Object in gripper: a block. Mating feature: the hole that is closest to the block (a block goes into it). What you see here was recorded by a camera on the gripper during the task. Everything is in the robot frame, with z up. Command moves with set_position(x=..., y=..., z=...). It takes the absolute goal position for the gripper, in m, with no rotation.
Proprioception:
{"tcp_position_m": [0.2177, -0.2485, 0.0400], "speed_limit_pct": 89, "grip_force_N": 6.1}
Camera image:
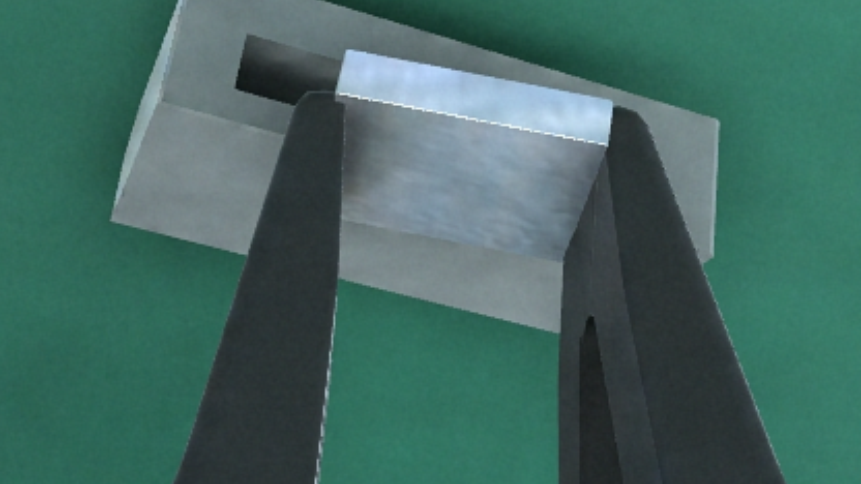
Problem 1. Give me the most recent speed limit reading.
89%
